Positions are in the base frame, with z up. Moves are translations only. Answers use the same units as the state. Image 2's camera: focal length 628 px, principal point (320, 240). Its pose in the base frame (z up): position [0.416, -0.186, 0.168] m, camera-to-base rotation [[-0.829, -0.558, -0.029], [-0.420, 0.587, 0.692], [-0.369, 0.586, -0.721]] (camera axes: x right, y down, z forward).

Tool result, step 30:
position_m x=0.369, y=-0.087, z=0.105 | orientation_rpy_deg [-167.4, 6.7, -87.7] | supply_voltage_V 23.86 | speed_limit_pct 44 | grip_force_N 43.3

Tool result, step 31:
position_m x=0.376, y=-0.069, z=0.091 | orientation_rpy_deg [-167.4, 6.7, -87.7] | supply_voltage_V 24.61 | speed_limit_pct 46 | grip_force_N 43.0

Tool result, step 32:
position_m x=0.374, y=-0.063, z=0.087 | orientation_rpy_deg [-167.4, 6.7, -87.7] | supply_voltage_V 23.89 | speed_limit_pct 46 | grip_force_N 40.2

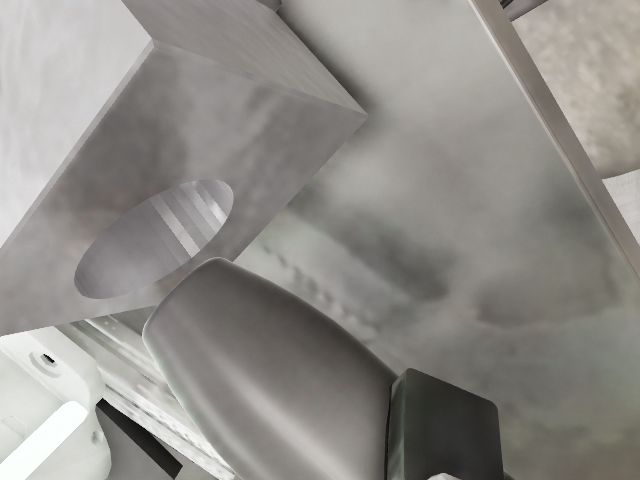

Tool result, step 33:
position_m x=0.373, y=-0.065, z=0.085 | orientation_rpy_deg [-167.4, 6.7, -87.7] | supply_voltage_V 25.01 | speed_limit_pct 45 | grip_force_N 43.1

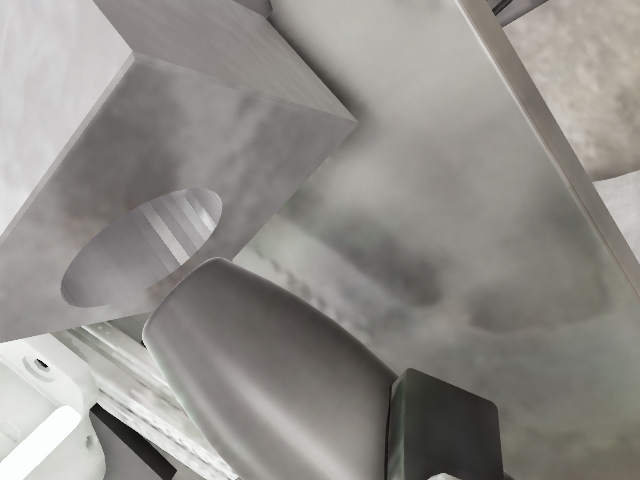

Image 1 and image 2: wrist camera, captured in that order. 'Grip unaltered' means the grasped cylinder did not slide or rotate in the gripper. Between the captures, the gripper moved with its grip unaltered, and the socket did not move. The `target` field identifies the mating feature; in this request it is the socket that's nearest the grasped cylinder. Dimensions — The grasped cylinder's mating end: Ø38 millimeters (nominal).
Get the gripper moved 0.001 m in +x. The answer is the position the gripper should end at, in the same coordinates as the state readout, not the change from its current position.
x=0.374, y=-0.065, z=0.085
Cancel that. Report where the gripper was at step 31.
x=0.376, y=-0.069, z=0.091
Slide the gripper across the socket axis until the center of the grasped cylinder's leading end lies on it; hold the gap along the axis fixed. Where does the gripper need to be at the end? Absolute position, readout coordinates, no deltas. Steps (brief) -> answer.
Now at x=0.373, y=-0.065, z=0.085
Move by x=0.000, y=0.002, z=-0.001
x: 0.373 + 0.000 = 0.373
y: -0.065 + 0.002 = -0.063
z: 0.085 - 0.001 = 0.084
=> x=0.373, y=-0.063, z=0.084
